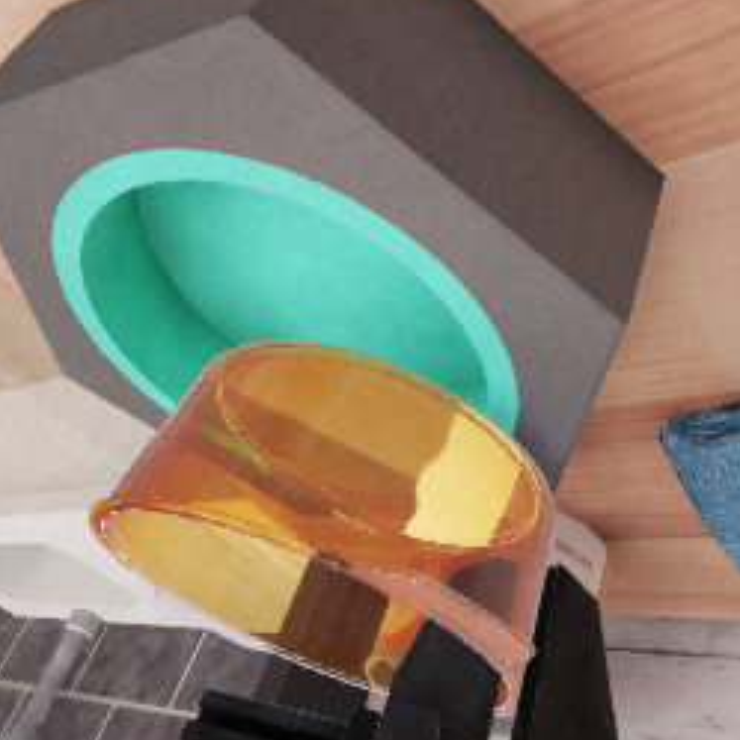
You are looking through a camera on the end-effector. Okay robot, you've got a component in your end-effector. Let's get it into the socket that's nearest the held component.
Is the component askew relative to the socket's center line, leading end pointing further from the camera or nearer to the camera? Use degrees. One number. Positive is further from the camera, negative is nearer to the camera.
-5

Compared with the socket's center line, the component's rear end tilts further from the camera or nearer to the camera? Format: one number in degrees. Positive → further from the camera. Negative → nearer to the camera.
5

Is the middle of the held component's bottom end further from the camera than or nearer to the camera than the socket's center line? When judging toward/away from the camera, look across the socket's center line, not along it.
further

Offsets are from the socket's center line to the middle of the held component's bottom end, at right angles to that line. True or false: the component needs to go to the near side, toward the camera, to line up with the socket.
True

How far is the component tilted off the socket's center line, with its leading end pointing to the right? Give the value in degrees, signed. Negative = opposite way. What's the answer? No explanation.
1
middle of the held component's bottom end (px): [379, 454]
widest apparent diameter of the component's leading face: 368 px
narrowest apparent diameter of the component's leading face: 158 px
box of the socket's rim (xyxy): [80, 179, 487, 480]
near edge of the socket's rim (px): [328, 213]
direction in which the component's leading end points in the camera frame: [0.36, -0.84, 0.40]
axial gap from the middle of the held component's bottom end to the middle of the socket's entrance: 3.9 mm
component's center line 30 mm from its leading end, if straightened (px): [328, 579]
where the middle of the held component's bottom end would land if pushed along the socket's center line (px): [385, 439]
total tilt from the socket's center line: 5°
